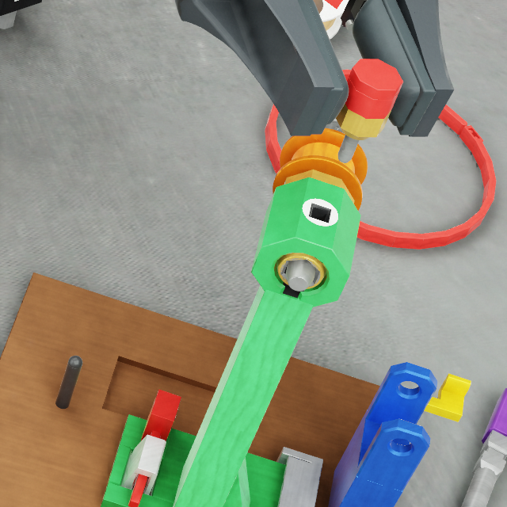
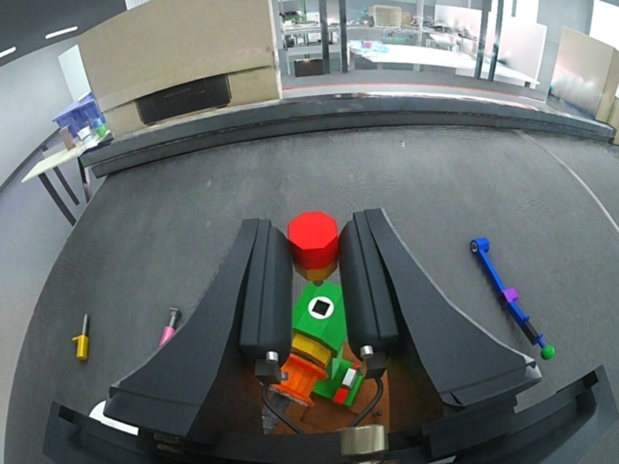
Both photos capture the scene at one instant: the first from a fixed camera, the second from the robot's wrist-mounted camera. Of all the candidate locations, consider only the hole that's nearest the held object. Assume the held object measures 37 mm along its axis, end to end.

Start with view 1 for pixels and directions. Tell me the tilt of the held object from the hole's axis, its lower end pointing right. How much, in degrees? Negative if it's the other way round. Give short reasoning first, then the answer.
Lower end at (343, 160)
30 mm back along its center line: (371, 91)
If it were straight, that would be at (372, 95)
The difference has a component of 2.7 px left
At about 3.09 px/mm, that's 2.7 / 3.09 = 0.9 mm
Its tail end leans asin(0.9 / 30) = 2° that way, so its lower end points right
Answer: 2

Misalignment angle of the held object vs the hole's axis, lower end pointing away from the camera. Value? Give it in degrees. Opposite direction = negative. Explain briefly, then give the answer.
Lower end at (343, 160)
30 mm back along its center line: (371, 91)
If it were straight, that would be at (372, 95)
The difference has a component of 3.5 px away from the camera
At about 1.89 px/mm, that's 3.5 / 1.89 = 1.9 mm
Its tail end leans asin(1.9 / 30) = 4° that way, so its lower end points toward the camera
Answer: -4

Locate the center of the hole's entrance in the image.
(320, 212)

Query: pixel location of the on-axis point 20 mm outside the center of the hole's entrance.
(338, 172)

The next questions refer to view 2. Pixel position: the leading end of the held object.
(318, 283)

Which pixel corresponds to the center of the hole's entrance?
(321, 307)

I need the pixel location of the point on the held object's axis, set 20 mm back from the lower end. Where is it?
(315, 258)

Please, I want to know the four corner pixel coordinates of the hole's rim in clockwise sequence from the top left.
(317, 300), (329, 304), (324, 315), (312, 310)

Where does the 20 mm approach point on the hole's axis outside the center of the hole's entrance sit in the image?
(319, 287)

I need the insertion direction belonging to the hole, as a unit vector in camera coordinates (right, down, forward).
[0.07, 0.68, 0.73]

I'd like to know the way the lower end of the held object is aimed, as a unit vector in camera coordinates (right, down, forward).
[0.08, 0.63, 0.77]

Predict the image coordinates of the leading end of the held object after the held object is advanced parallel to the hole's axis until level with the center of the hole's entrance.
(320, 308)

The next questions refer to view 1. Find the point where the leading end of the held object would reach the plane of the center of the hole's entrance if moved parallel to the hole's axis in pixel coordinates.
(320, 210)
